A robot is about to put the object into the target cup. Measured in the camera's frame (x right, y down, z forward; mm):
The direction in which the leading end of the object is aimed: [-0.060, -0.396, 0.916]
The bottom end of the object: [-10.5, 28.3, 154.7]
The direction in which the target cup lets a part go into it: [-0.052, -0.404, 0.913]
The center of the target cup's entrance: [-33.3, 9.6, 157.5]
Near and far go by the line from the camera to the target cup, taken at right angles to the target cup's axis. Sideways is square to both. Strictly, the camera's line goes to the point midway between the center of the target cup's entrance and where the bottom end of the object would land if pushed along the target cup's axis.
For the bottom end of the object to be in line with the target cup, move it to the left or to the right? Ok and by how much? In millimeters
25 mm left

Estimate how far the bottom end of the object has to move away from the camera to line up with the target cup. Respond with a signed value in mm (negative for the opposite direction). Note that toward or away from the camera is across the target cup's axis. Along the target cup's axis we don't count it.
-12

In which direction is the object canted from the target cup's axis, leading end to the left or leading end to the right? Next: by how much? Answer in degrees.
0.4 degrees left

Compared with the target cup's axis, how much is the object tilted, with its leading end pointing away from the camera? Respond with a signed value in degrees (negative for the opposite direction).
0.6
